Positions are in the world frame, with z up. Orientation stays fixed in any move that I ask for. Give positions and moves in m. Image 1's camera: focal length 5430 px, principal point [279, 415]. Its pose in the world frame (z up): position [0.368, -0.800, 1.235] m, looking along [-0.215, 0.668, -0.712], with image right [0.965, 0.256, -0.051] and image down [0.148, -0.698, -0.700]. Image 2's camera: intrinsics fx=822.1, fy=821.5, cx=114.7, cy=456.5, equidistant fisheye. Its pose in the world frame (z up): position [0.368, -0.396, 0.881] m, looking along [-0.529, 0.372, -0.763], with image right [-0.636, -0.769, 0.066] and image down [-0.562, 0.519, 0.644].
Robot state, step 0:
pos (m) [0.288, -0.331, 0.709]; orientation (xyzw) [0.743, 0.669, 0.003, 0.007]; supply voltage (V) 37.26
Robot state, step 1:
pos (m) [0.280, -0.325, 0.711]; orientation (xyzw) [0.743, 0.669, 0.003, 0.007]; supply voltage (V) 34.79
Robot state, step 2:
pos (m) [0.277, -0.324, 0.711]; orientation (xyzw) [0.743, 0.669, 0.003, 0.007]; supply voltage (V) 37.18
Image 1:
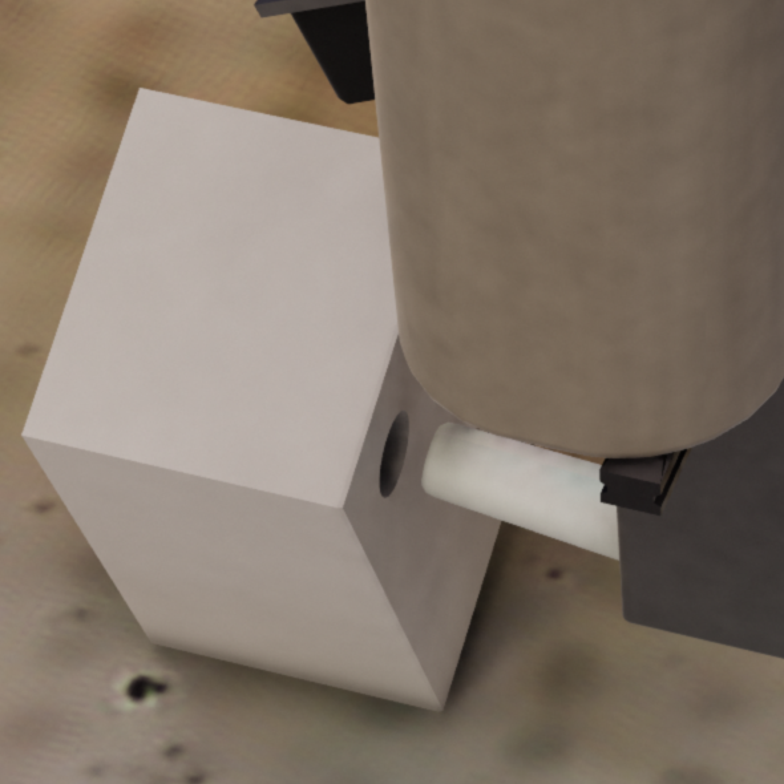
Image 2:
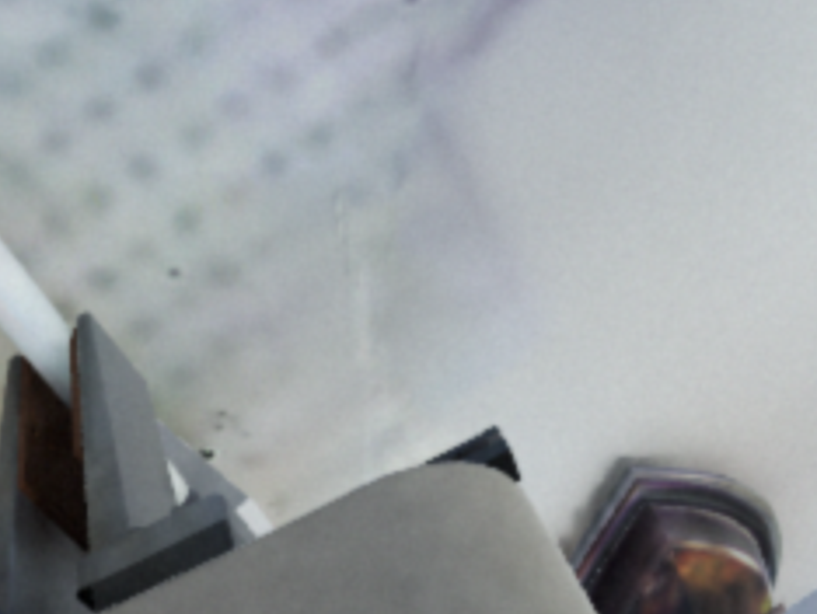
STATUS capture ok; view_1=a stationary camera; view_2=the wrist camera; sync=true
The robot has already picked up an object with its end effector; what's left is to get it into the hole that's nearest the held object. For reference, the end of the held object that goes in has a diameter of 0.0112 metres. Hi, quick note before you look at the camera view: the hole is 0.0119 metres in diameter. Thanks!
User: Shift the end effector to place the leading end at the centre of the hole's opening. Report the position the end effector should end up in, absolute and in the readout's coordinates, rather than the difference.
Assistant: [0.272, -0.323, 0.709]

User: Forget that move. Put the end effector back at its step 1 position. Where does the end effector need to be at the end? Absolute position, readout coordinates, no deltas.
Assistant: [0.280, -0.325, 0.711]

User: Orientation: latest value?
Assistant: [0.743, 0.669, 0.003, 0.007]
